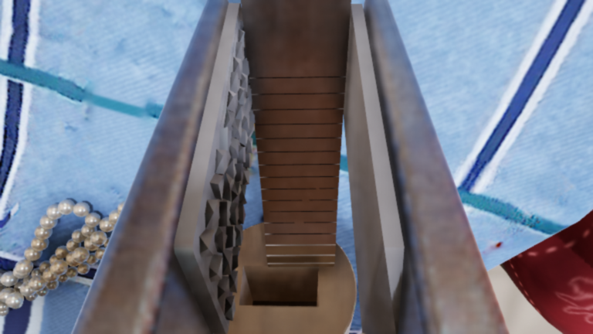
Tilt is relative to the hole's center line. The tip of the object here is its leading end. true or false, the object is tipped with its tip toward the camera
true

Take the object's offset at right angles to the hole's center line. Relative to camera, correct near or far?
Near

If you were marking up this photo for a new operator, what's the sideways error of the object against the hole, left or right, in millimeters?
Right, 6.3 mm
